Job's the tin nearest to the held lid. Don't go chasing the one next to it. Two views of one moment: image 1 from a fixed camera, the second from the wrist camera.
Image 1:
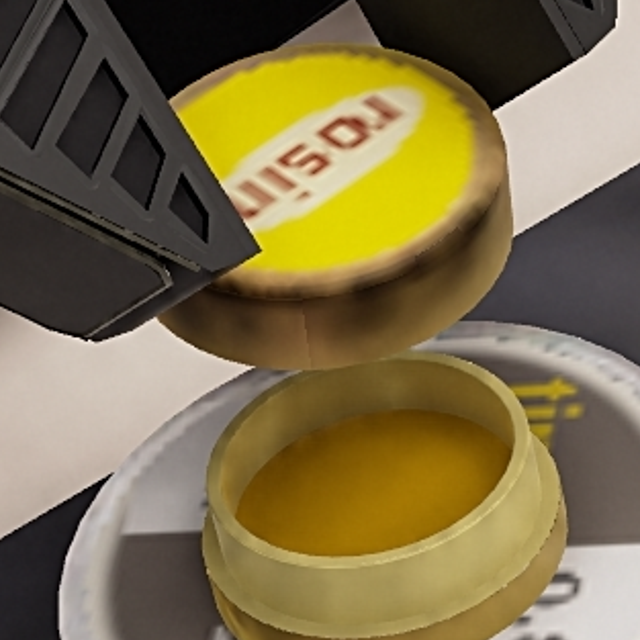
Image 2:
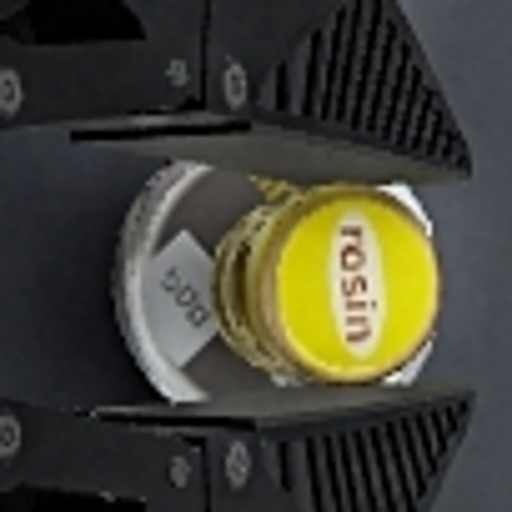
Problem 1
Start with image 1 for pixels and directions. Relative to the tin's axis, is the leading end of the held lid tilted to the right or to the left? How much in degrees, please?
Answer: Left, 4°
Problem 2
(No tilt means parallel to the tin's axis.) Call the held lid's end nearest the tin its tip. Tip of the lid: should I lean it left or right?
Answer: Right.
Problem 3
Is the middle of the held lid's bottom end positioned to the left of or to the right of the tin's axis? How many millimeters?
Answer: Right, 1 mm
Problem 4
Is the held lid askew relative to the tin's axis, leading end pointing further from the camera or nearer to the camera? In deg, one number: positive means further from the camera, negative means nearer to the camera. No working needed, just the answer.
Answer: +5
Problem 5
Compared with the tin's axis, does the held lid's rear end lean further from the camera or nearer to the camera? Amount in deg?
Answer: Nearer, 5°
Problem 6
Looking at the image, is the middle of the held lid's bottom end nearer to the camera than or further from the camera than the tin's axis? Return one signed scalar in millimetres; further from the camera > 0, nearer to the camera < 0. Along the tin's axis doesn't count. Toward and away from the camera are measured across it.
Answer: 0
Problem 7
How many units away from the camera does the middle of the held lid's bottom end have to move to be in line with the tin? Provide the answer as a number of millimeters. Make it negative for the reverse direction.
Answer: 0
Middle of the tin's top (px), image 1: (366, 454)
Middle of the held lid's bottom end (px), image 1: (321, 237)
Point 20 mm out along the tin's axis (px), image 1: (320, 263)
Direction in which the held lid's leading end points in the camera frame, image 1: [0.13, 0.68, 0.73]
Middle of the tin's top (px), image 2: (306, 288)
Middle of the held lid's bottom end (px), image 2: (337, 284)
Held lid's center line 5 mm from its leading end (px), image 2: (348, 284)
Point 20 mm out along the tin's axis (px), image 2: (335, 289)
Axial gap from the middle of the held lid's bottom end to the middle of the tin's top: 22 mm
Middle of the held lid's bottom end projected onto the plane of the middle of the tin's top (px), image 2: (305, 284)
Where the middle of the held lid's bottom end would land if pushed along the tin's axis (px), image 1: (371, 449)
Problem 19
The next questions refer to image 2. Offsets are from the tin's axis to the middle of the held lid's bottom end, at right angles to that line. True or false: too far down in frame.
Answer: False
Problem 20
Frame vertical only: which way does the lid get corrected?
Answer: Toward the bottom
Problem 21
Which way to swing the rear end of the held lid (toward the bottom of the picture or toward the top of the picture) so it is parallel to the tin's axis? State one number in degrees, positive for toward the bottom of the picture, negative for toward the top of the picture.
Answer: +1
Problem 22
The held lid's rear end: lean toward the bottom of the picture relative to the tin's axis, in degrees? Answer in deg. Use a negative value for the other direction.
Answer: -1
